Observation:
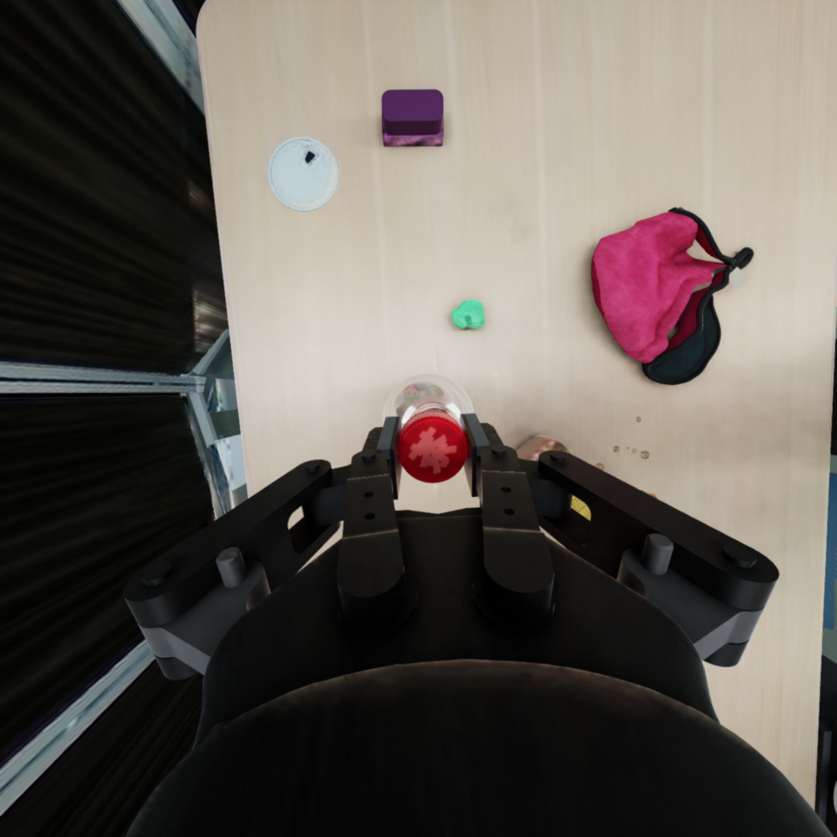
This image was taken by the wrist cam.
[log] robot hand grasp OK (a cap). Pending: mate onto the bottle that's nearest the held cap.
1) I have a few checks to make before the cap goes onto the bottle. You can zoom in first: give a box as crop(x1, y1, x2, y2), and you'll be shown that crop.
crop(360, 380, 480, 500)
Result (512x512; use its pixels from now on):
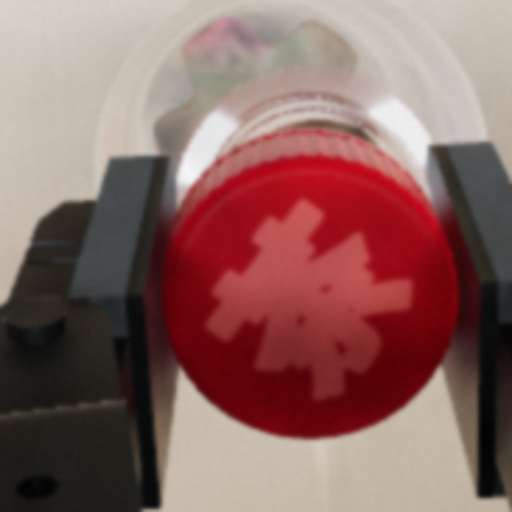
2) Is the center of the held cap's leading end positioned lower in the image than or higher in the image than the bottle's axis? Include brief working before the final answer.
Leading end at x=305, y=261, bottle at x=319, y=219
Gap along the axis ≈ 2.3 mm
Pushed straight on, it lands at x=304, y=258
Its miss has a component of 39.1 px down in the image
Scale that way ≈ 9.11 px/mm
Offset = 39.1 / 9.11 = 4.3 mm
=> Lower
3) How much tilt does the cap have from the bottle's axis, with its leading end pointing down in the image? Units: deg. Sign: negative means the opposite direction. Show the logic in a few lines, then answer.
Leading end at x=305, y=261
10 mm back along its center line: x=307, y=287
If it were straight, that would be at x=309, y=277
The difference has a component of 10.2 px down in the image
At about 9.86 px/mm, that's 10.2 / 9.86 = 1.0 mm
Its back end leans asin(1.0 / 10) = 6° that way, so its leading end points up in the image
=> -6
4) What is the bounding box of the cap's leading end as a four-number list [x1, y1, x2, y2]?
[167, 127, 442, 392]
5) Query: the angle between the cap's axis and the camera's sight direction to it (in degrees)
15 degrees
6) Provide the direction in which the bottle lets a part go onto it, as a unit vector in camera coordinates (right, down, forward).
[-0.01, -0.09, 1.00]
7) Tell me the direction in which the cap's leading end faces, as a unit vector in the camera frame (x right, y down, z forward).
[0.01, -0.19, 0.98]
